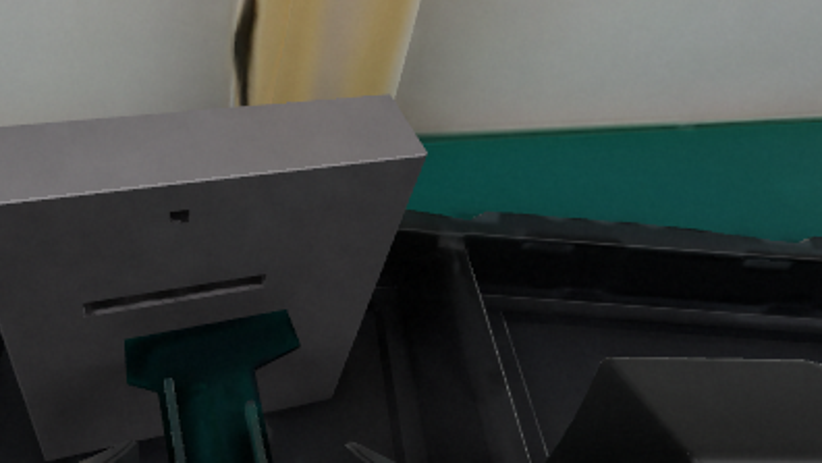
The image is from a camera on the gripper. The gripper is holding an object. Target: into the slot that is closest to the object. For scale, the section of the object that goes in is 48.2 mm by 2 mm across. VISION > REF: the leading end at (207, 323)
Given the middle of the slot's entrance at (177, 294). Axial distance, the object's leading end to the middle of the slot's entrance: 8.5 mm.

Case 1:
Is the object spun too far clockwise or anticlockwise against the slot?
anticlockwise
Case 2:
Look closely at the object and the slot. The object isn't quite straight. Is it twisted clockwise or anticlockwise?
anticlockwise
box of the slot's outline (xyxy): [82, 274, 266, 317]
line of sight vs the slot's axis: 59°
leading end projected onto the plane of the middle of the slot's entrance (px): (202, 297)
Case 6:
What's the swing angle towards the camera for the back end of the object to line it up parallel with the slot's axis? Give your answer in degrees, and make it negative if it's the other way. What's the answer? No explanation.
1
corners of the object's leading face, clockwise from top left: (124, 339), (285, 305), (284, 308), (124, 342)
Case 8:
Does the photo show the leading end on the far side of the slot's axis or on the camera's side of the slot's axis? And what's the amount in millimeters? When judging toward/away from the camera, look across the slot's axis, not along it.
far side, 4 mm
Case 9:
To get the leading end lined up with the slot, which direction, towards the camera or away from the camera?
towards
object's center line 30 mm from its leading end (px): (228, 434)
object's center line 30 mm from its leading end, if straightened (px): (227, 433)
